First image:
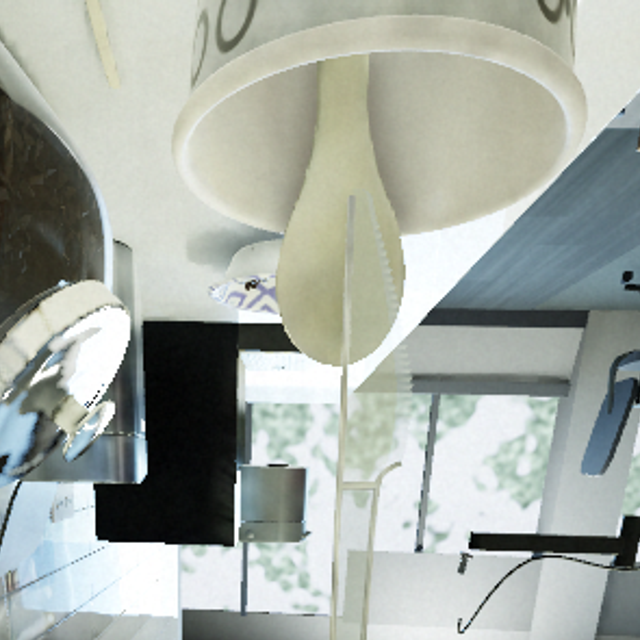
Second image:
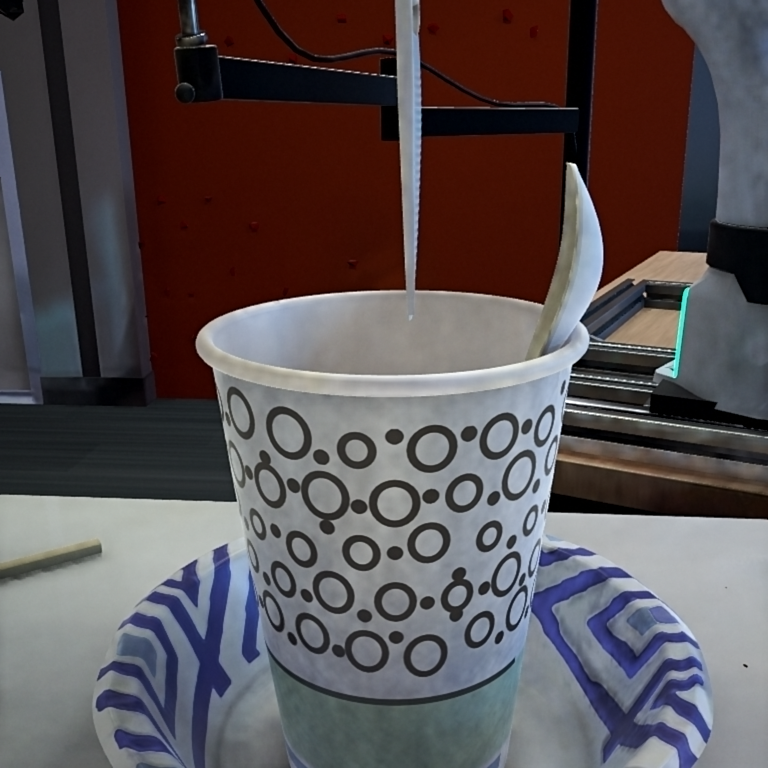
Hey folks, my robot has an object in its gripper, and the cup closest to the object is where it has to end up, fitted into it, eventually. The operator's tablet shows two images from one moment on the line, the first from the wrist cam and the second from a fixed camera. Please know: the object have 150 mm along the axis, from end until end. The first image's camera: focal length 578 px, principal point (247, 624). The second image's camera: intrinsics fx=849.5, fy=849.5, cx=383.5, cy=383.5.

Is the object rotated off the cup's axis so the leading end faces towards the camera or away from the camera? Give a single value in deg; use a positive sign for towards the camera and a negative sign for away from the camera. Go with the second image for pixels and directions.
1
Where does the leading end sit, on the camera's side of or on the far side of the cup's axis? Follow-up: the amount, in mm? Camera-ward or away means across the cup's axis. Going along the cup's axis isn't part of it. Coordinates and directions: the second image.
Camera's side, 0.2 mm
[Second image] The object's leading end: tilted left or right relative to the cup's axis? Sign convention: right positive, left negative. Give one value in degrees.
1
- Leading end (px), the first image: (362, 188)
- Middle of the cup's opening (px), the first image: (364, 171)
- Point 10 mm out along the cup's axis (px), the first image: (360, 222)
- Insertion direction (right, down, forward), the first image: [0.03, -0.96, -0.29]
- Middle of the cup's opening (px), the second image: (390, 325)
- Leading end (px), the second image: (410, 319)
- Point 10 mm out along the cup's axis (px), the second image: (389, 282)
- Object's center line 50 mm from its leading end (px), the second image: (405, 90)
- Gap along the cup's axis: 1.5 mm
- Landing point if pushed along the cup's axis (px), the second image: (410, 325)
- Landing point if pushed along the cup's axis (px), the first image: (363, 181)
